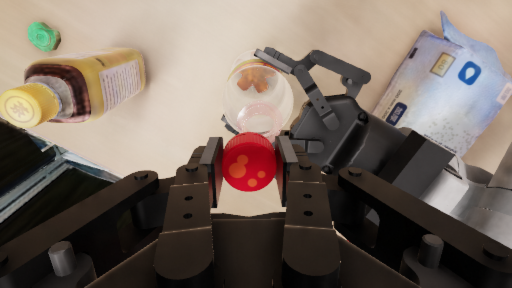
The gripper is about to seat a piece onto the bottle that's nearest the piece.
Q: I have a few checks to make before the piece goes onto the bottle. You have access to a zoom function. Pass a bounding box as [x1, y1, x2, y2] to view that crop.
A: [200, 80, 300, 180]
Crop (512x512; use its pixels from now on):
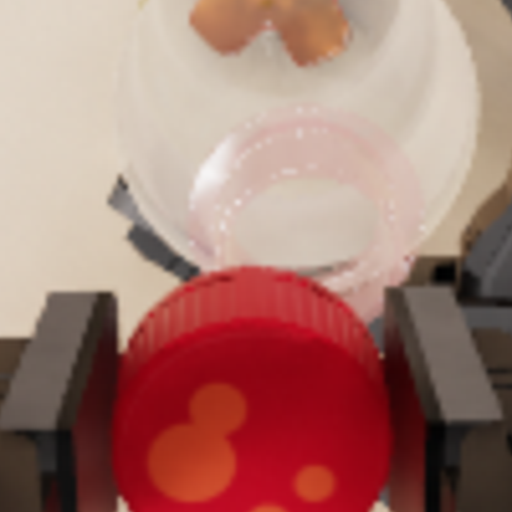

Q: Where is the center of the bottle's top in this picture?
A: (309, 258)

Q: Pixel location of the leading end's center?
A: (251, 390)

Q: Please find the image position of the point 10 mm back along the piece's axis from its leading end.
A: (252, 430)

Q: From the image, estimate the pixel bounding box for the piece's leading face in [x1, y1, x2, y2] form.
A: [117, 265, 383, 508]

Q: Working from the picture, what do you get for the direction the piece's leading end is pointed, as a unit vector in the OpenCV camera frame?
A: [-0.04, -0.37, 0.93]

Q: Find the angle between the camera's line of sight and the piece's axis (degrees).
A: 24

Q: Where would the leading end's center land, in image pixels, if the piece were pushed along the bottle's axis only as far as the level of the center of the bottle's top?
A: (246, 284)

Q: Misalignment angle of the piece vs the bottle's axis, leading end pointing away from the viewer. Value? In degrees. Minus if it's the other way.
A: 1

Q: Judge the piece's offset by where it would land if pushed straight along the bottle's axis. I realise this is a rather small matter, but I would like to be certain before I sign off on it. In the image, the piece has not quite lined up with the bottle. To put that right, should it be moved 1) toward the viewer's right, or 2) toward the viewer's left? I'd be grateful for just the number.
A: 1

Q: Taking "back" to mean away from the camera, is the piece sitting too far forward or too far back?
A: too far back

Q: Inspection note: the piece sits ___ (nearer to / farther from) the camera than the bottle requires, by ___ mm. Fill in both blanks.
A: Farther from, 2.8 mm
